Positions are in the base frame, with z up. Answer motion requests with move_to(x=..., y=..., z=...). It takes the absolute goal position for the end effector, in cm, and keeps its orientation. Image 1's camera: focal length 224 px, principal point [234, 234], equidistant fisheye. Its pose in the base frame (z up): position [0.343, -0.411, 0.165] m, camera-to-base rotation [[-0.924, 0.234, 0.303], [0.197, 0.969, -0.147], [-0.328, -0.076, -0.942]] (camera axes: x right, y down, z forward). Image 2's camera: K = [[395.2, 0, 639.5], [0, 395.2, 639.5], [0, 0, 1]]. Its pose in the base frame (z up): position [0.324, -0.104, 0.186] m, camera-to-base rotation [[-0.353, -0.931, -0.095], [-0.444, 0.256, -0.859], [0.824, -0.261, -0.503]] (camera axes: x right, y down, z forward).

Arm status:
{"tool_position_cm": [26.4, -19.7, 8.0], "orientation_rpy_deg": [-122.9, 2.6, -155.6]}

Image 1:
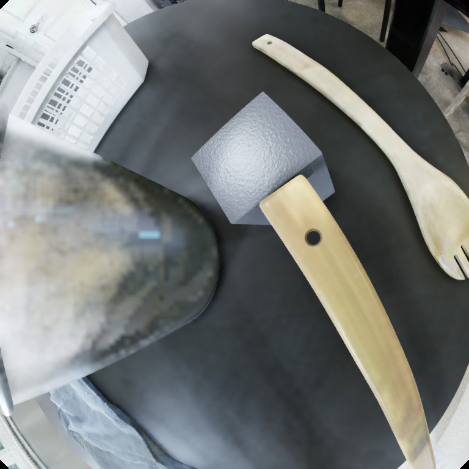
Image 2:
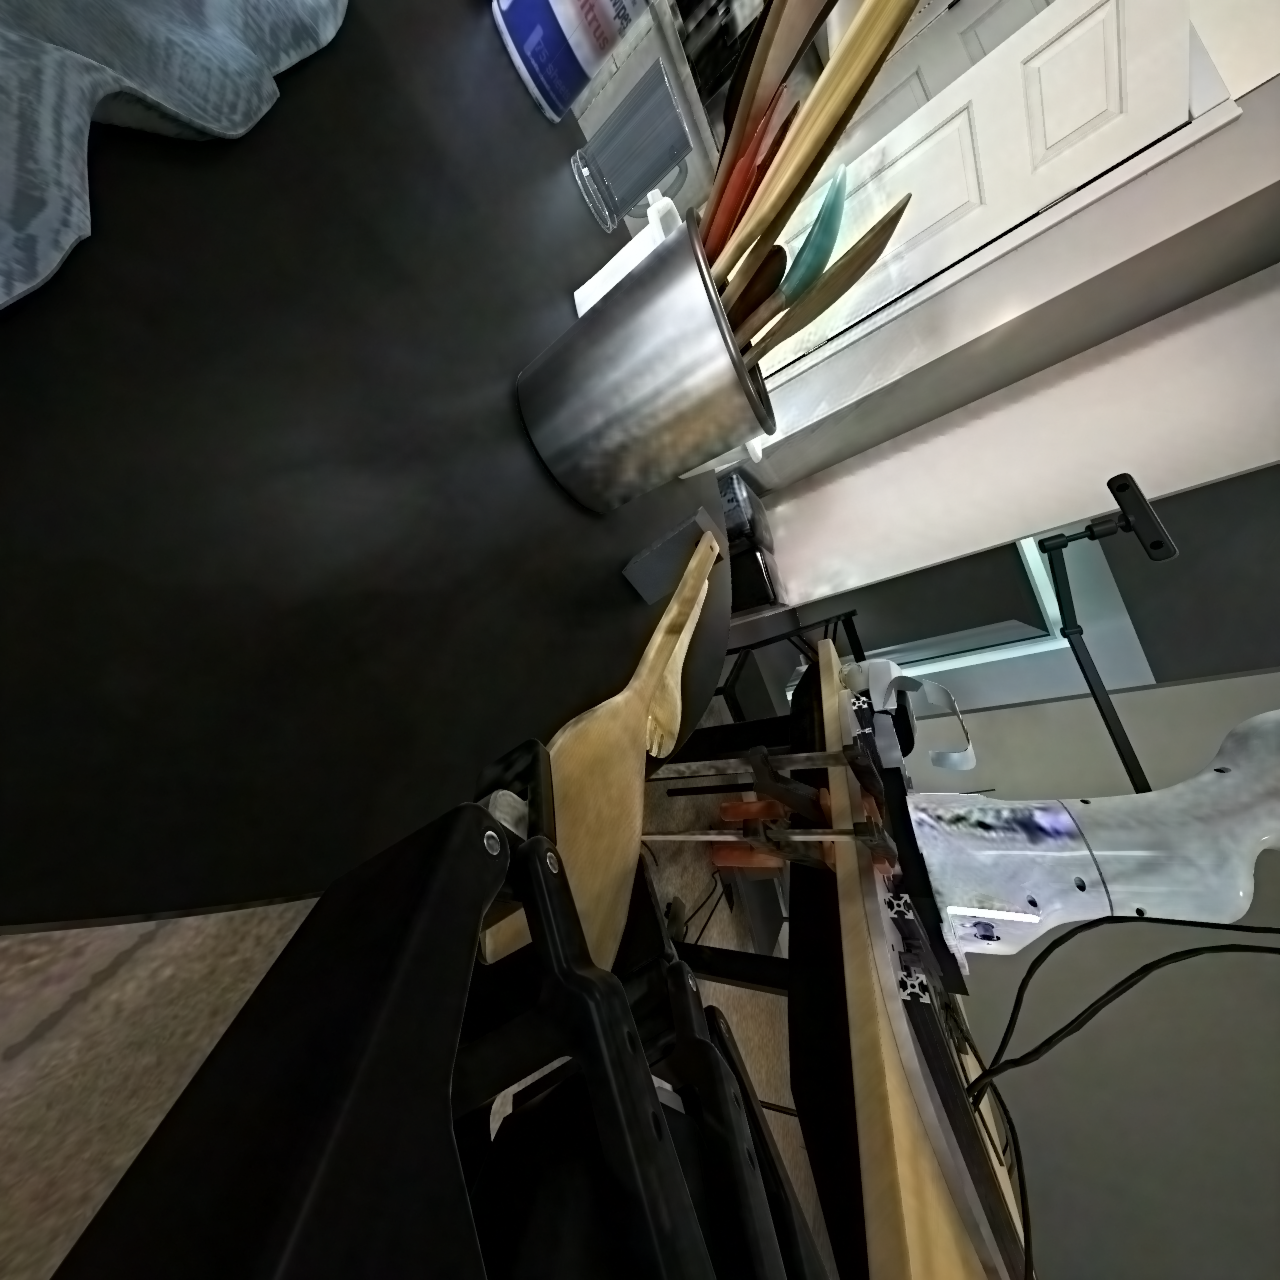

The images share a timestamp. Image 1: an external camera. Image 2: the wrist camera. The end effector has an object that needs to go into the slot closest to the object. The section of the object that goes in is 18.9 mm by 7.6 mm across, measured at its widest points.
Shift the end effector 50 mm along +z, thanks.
move_to(x=26.4, y=-19.7, z=13.0)
